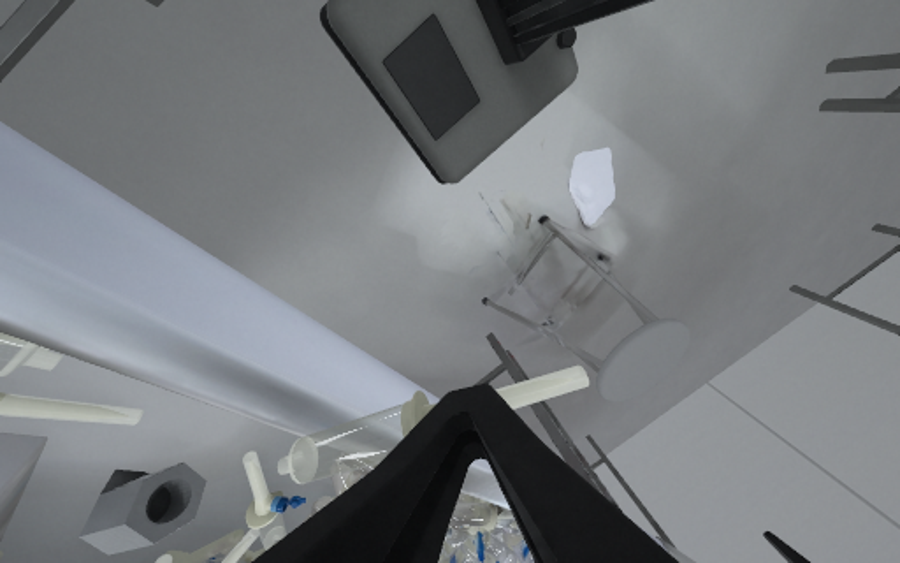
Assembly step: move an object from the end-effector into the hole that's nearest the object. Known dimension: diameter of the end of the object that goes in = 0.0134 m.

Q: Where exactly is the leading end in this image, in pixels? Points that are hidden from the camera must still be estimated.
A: (282, 465)

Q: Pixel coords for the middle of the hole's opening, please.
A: (170, 500)

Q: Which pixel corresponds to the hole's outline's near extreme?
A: (146, 507)

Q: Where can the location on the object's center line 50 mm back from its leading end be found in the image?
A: (431, 421)

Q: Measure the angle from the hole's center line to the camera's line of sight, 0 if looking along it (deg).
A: 25°

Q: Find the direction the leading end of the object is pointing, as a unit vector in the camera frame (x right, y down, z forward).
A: [-0.94, 0.32, 0.08]

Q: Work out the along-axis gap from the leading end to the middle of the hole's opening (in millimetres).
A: 75.4 mm

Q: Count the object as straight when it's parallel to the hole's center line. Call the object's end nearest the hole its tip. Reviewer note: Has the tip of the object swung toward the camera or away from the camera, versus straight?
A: The tip has swung 14° toward the camera.

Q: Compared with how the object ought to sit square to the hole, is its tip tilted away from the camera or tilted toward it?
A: Toward it

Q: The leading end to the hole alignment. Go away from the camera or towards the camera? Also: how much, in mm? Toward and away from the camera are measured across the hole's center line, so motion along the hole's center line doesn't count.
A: away, 6.4 mm

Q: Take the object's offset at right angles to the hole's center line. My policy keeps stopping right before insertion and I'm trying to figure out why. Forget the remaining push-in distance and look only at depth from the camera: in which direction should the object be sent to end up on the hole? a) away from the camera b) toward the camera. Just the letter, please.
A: a
